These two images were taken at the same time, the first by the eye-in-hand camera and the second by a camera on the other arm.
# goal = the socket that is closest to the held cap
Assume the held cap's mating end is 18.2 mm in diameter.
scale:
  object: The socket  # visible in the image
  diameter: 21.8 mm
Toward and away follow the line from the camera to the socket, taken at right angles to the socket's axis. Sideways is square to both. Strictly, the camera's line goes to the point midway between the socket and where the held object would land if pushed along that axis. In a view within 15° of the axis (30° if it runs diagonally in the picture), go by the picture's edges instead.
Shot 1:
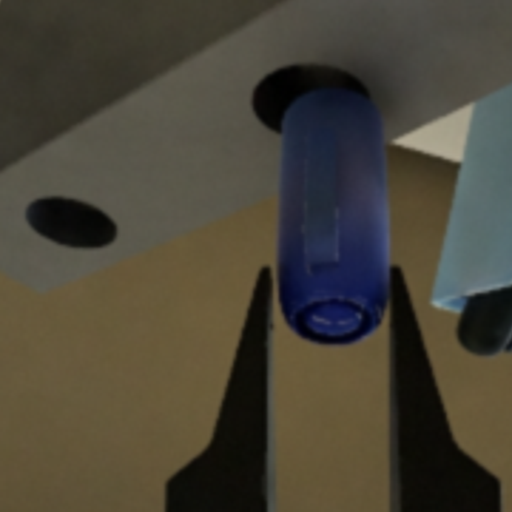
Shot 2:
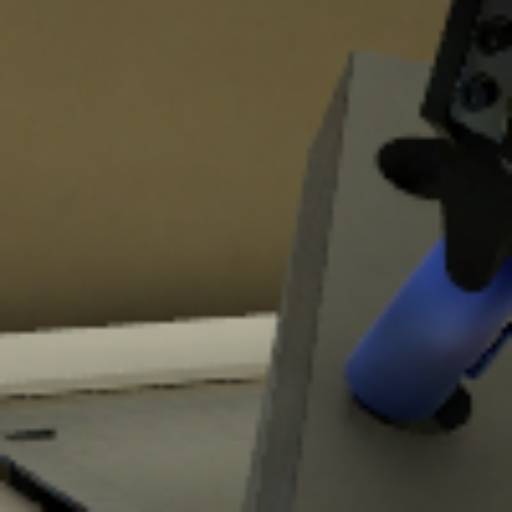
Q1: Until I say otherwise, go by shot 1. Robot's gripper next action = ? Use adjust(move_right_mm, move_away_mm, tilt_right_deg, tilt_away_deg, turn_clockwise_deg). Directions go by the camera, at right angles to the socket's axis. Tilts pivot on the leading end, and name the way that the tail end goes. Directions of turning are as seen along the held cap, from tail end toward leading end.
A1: adjust(-4.0, -2.0, 0, 10, 0)
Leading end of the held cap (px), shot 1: (332,124)
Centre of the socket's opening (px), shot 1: (311,104)
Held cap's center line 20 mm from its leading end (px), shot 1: (332,204)
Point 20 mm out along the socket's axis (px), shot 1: (308,195)
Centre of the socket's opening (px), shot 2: (410,394)
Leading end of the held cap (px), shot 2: (392,383)
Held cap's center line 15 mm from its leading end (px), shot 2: (431,334)
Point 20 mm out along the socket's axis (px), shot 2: (450,315)
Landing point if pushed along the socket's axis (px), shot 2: (386,394)
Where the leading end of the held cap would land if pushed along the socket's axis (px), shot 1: (333,112)
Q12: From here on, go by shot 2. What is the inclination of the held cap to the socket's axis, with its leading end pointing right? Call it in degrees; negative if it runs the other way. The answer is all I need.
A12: -8
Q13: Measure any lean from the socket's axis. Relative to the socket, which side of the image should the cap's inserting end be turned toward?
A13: Right
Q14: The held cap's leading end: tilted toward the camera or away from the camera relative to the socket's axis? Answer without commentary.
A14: Away
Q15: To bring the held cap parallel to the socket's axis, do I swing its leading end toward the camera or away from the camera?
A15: Toward
